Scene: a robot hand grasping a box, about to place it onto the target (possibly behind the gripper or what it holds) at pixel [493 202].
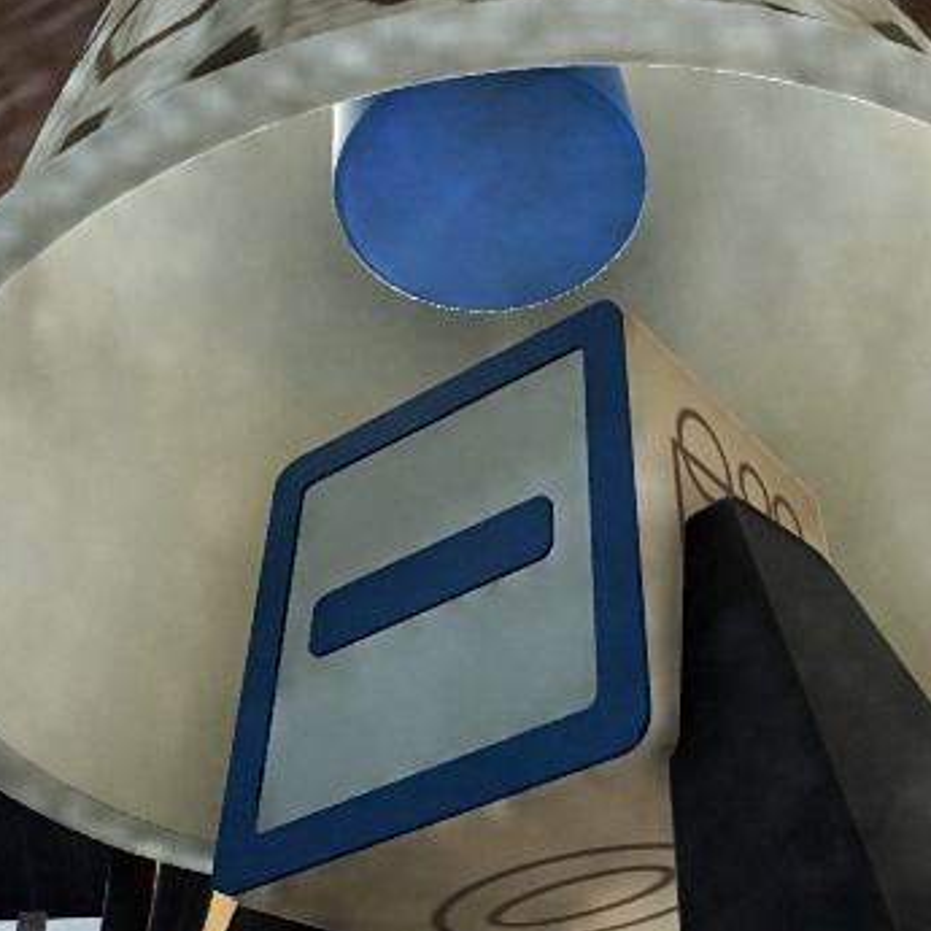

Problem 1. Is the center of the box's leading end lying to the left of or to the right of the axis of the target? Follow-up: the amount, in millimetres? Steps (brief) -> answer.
Leading end at [563, 483], target at [493, 202]
Gap along the axis ≈ 34.6 mm
Pushed straight on, it lands at [520, 201]
Its miss has a component of 26.7 px to the right
Scale that way ≈ 10.63 px/mm
Offset = 26.7 / 10.63 = 2.5 mm
So: 2.5 mm right
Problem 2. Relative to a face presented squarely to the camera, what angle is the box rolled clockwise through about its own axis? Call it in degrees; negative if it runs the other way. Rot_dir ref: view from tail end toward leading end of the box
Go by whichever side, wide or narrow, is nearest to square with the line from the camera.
-31
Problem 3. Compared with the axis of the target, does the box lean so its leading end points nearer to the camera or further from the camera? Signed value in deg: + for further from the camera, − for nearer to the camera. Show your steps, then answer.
Leading end at [563, 483]
20 mm back along its center line: [588, 739]
If it were straight, that would be at [600, 724]
The difference has a component of 14.7 px further from the camera
At about 7.9 px/mm, that's 14.7 / 7.9 = 1.9 mm
Its tail end leans asin(1.9 / 20) = 5° that way, so its leading end points nearer to the camera
So: -5
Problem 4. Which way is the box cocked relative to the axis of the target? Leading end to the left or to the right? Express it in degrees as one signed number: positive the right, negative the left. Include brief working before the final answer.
Leading end at [563, 483]
20 mm back along its center line: [588, 739]
If it were straight, that would be at [600, 724]
The difference has a component of 13.4 px to the left
At about 15.62 px/mm, that's 13.4 / 15.62 = 0.9 mm
Its tail end leans asin(0.9 / 20) = 3° that way, so its leading end points to the right
So: 3
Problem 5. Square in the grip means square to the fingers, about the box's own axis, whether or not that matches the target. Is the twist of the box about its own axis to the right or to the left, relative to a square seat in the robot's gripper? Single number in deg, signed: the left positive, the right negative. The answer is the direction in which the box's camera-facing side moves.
-10
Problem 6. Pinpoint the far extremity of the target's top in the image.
[510, 317]
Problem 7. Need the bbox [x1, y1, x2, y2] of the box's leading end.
[271, 288, 825, 622]
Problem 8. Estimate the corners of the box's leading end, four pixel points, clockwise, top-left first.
[271, 465], [617, 288], [825, 498], [524, 622]
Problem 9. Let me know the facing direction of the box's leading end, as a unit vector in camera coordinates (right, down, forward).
[-0.09, -0.75, 0.66]
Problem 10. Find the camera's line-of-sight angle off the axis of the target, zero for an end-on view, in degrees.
38
